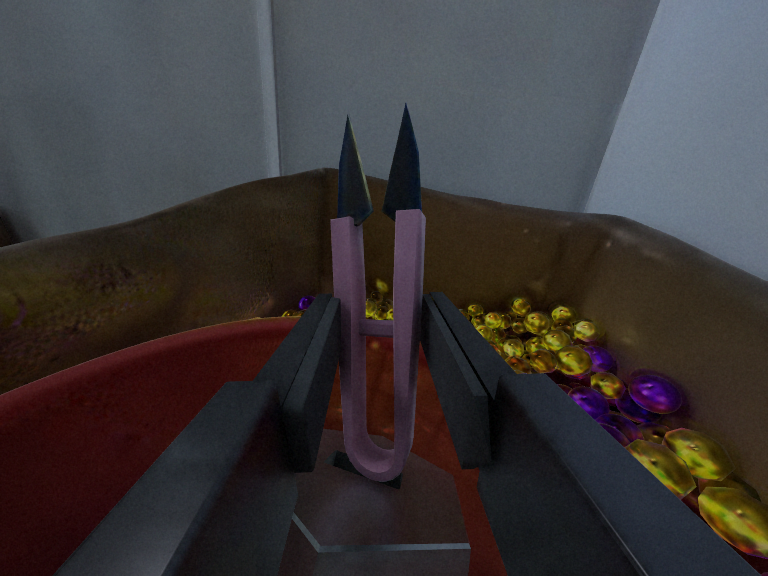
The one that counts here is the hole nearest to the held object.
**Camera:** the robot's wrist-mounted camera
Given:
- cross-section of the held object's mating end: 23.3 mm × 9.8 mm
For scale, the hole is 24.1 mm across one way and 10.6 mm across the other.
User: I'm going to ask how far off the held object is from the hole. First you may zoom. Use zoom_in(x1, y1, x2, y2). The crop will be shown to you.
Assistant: zoom_in(130, 90, 600, 560)
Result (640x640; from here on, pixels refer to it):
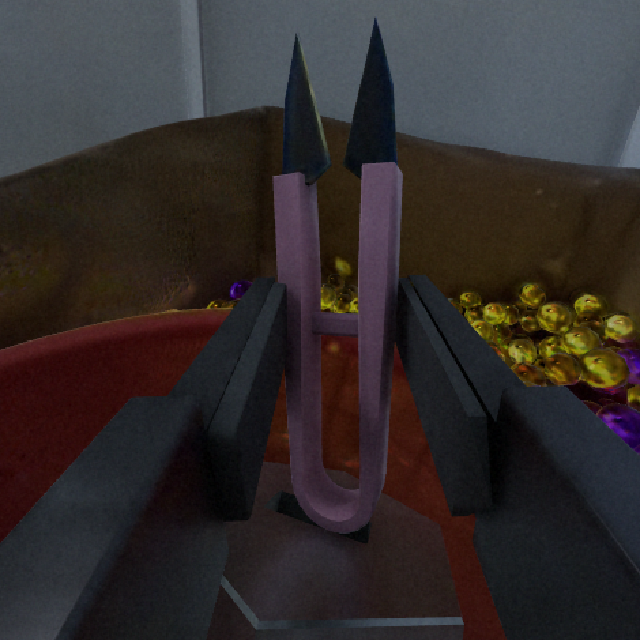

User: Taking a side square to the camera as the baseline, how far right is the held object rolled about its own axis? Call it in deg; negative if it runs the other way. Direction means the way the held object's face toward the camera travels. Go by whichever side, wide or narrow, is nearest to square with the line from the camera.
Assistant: -22

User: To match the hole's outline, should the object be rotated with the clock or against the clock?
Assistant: against

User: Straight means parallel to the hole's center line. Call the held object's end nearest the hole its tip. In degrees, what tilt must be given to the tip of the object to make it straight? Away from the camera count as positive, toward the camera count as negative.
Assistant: -16°

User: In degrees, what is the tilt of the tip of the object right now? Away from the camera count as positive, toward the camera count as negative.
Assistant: +16°

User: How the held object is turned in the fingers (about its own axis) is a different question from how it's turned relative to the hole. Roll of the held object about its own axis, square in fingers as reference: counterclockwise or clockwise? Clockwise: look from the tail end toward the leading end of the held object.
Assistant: clockwise

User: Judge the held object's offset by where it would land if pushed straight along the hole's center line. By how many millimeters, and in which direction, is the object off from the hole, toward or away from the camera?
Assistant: 3 mm toward the camera

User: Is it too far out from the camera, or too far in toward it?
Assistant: Too far in toward the camera, 3 mm.

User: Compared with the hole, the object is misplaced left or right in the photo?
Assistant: Right

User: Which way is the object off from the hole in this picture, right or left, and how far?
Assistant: Right, 5 mm
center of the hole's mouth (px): (319, 514)
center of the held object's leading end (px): (339, 517)
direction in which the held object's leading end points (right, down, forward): [0.01, 1.00, 0.01]
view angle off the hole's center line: 67°
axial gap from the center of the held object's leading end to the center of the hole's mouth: 2 mm
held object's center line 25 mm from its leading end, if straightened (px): (362, 400)
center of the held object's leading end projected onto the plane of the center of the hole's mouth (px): (337, 526)
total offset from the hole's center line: 5 mm
